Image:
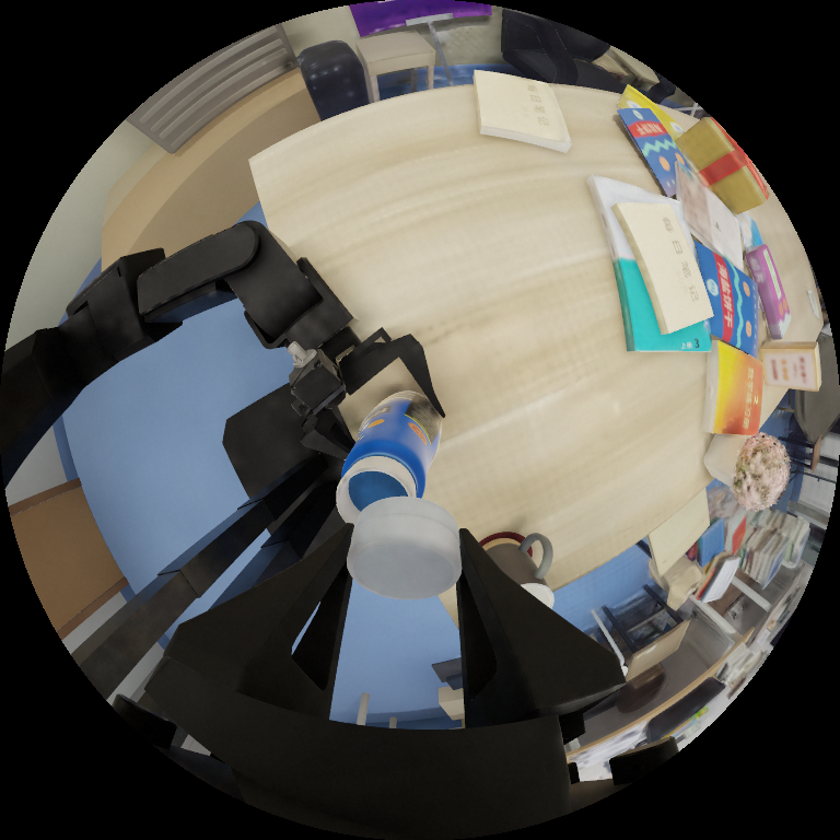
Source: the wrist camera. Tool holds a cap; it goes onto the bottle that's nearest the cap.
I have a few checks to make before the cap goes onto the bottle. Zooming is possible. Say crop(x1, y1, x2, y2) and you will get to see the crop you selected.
crop(260, 370, 510, 620)
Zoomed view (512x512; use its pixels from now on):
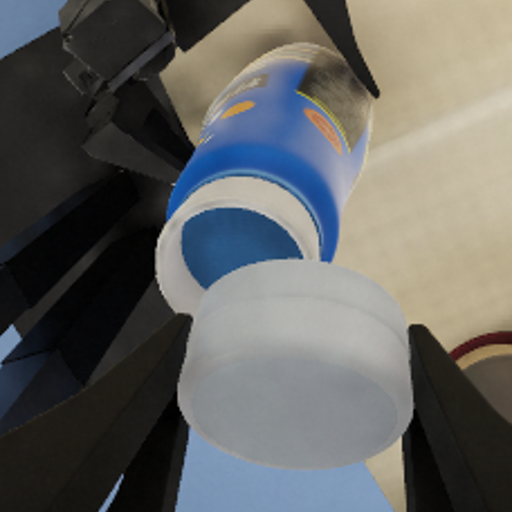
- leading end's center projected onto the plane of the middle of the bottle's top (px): (303,307)
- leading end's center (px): (300,334)
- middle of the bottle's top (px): (234,275)
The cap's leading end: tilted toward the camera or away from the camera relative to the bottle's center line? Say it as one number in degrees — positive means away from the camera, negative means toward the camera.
-17.5
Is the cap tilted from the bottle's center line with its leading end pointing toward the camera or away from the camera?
toward
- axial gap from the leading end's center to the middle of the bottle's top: 11.6 mm
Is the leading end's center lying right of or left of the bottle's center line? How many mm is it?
right, 15.5 mm
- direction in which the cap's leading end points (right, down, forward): [0.02, -0.44, 0.90]
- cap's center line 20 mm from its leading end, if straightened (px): (294,395)
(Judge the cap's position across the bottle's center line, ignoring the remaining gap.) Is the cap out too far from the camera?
Yes
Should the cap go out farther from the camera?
No
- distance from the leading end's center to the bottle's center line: 16.0 mm
